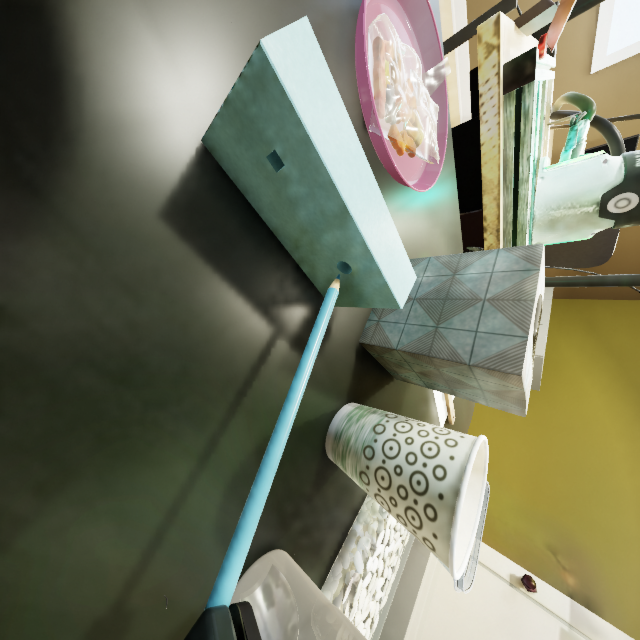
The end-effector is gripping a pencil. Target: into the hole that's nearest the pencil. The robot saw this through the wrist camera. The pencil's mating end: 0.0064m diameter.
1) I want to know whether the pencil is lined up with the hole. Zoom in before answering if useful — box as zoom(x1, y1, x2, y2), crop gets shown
zoom(290, 230, 390, 330)
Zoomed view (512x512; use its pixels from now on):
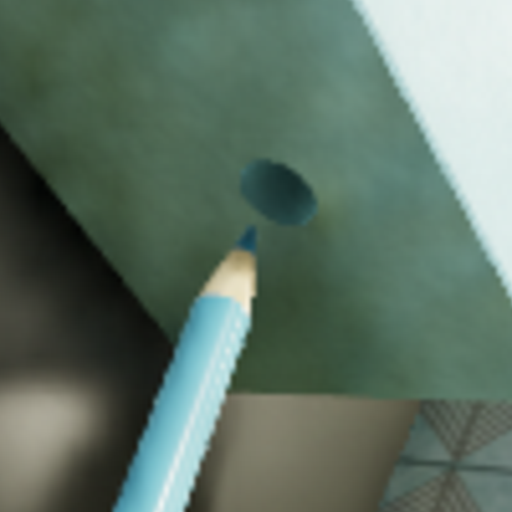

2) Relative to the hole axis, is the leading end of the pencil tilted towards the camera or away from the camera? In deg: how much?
away, 8 degrees

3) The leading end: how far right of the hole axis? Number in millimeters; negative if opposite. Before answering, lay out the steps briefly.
Leading end at (253, 227), hole at (277, 193)
Gap along the axis ≈ 6.1 mm
Pushed straight in, it lands at (275, 193)
Its miss has a component of 2.0 px left
Scale that way ≈ 7.93 px/mm
Offset = 2.0 / 7.93 = 0.3 mm
=> -0.3

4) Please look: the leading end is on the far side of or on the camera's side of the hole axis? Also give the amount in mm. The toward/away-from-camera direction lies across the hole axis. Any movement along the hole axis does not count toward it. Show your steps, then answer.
Leading end at (253, 227), hole at (277, 193)
Gap along the axis ≈ 6.1 mm
Pushed straight in, it lands at (275, 193)
Its miss has a component of 1.3 px away from the camera
Scale that way ≈ 4.88 px/mm
Offset = 1.3 / 4.88 = 0.3 mm
=> far side, 0.3 mm

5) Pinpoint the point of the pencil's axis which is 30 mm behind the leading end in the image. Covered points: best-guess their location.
(182, 419)

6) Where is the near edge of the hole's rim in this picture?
(292, 170)

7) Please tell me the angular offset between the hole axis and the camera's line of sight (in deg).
53 degrees

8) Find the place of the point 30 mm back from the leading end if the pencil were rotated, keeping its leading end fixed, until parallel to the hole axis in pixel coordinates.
(132, 411)
